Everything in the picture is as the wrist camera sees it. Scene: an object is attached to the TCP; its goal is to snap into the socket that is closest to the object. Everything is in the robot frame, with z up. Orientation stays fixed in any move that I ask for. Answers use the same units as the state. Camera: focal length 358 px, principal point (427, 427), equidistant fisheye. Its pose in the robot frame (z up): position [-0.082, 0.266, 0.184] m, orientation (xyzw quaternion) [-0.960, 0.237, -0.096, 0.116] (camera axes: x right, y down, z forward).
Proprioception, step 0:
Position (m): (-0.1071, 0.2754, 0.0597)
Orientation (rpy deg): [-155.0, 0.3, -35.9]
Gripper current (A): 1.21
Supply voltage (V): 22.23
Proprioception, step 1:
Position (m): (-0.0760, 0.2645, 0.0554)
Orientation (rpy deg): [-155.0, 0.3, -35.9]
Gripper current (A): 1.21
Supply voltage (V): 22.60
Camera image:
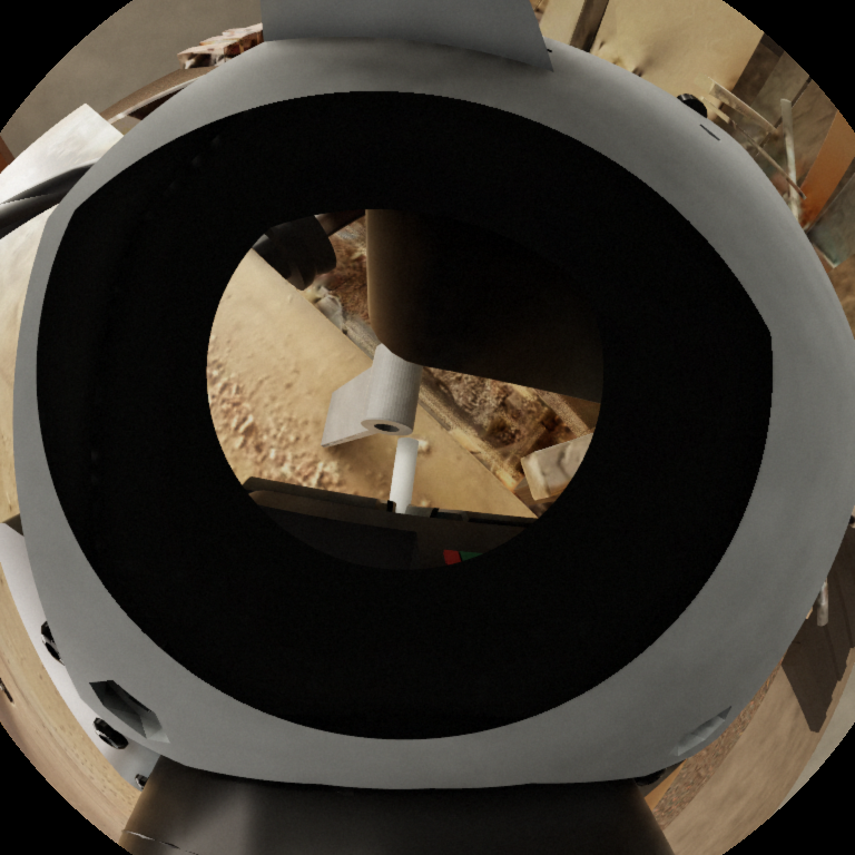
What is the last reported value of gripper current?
1.21 A
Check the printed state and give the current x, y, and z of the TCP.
(-0.0760, 0.2645, 0.0554)
